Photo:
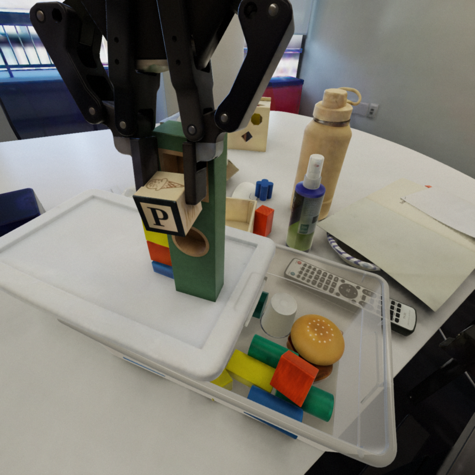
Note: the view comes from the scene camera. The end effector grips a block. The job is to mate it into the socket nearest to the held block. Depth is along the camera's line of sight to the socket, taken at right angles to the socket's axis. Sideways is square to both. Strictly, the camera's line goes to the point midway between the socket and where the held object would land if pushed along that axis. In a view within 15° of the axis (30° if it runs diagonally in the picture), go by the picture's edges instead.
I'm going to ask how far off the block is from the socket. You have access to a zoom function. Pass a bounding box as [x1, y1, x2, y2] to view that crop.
[140, 120, 250, 230]
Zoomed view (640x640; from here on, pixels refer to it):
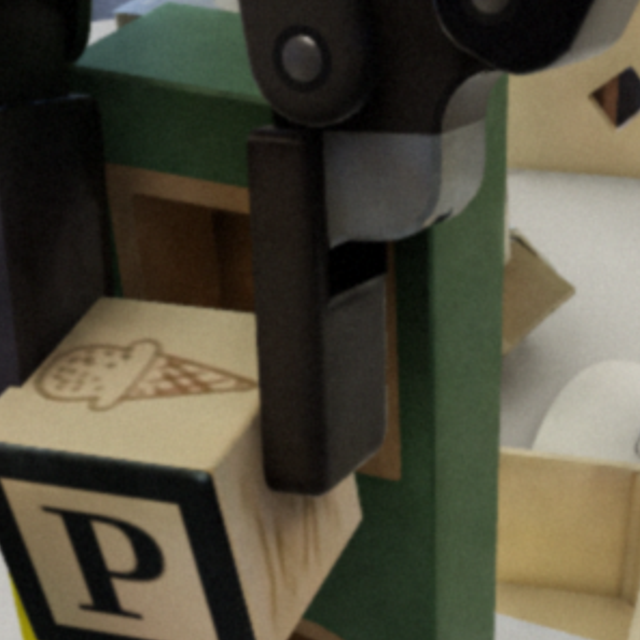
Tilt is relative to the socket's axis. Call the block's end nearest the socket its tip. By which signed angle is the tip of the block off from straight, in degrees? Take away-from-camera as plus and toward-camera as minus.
-3°
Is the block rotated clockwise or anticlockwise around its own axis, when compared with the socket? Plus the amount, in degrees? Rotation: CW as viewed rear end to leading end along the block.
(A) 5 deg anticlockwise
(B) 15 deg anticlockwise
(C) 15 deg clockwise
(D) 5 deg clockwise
A
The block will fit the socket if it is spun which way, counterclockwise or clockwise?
clockwise
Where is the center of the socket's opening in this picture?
(258, 328)
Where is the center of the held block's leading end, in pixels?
(236, 409)
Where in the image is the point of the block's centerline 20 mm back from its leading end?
(158, 506)
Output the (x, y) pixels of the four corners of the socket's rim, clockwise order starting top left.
(130, 191), (368, 236), (376, 455), (161, 409)
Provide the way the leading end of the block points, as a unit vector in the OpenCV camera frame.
[0.29, -0.67, 0.68]
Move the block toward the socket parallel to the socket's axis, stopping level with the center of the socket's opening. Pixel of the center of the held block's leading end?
(283, 360)
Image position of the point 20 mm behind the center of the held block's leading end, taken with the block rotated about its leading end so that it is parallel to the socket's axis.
(154, 494)
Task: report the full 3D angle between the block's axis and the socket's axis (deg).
5
